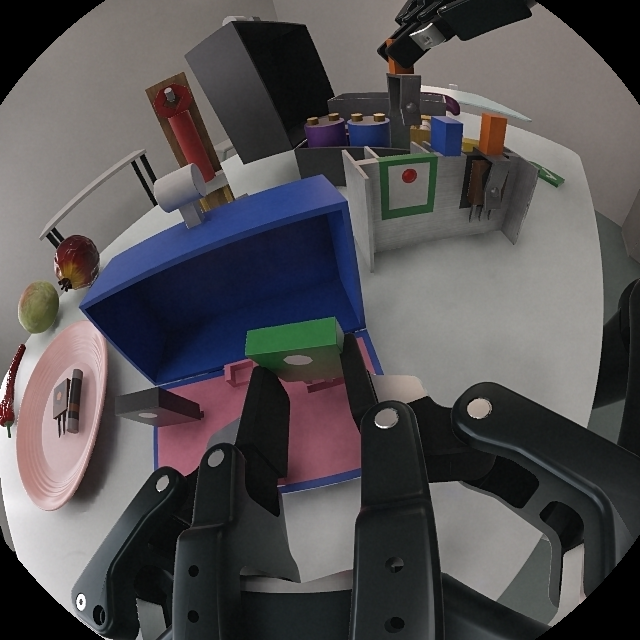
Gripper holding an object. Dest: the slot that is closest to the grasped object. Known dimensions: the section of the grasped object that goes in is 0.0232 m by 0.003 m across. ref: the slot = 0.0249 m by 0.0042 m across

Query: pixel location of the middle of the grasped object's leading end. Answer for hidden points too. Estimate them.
(331, 381)

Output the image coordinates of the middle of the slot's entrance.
(331, 383)

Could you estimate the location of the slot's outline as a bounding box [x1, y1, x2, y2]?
[307, 373, 355, 392]

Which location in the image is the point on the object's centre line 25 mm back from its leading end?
(316, 365)

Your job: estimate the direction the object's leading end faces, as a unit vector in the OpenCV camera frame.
[0.28, 0.45, 0.85]

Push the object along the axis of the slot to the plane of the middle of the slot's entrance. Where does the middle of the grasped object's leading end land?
(332, 383)

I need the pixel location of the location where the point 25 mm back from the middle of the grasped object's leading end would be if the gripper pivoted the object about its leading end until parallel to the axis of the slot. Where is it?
(323, 358)

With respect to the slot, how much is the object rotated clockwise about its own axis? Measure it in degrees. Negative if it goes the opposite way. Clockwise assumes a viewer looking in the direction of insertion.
13.2

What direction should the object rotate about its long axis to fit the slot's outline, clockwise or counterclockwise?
Counterclockwise

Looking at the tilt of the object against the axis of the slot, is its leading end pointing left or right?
Right

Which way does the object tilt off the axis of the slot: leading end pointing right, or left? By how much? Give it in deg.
8.2 deg right

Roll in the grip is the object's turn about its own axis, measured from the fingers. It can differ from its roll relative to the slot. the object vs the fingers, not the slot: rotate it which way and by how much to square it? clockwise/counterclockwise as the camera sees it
counterclockwise, 12.5°

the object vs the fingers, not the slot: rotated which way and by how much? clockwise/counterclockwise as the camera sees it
clockwise, 12.5°

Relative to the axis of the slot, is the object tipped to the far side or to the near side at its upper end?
Near side

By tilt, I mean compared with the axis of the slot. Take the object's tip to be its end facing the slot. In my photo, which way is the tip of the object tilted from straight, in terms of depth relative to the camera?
Away from the camera
